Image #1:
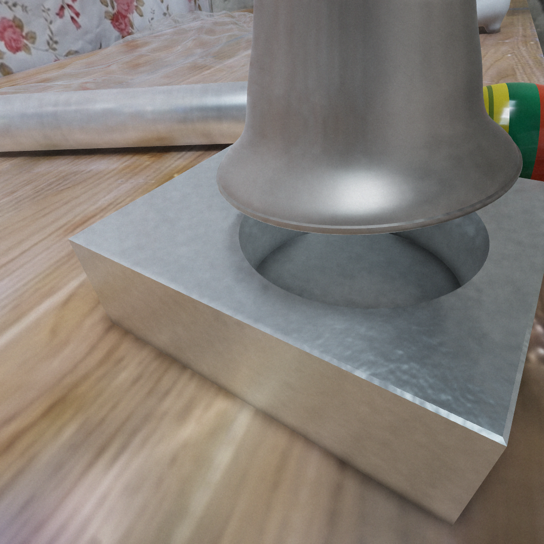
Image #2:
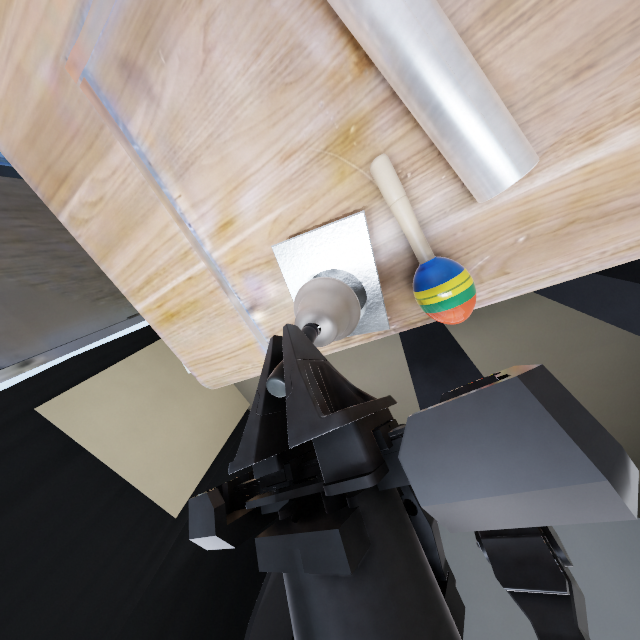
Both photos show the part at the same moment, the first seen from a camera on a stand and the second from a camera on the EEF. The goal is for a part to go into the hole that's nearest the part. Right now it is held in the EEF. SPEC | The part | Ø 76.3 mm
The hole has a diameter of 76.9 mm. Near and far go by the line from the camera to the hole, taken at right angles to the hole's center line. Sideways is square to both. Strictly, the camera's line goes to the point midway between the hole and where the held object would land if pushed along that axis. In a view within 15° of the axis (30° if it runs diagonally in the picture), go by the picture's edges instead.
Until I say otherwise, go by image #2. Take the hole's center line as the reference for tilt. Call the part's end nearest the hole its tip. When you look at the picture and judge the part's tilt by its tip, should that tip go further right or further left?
The tip should go further left.
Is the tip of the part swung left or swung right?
It's swung right.
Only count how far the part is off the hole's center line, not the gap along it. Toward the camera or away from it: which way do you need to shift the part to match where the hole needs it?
Toward
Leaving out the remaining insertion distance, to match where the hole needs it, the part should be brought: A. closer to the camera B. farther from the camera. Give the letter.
A
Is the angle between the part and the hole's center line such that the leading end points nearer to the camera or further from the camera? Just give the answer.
further
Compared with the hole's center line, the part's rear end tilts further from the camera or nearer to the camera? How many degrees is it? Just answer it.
nearer, 3 degrees
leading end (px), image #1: (356, 160)
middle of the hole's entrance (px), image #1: (356, 223)
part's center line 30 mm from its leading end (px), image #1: (356, 30)
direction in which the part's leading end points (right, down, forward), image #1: [0.14, 0.78, 0.61]
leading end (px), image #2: (326, 310)
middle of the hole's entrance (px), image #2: (334, 301)
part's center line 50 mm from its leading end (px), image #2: (314, 329)
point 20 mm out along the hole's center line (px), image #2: (331, 307)
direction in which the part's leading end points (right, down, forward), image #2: [0.25, -0.37, 0.89]
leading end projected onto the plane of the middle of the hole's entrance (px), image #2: (329, 303)
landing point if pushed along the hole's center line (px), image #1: (351, 234)
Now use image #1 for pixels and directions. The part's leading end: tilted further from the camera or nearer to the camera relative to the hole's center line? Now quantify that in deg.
nearer, 1 degree
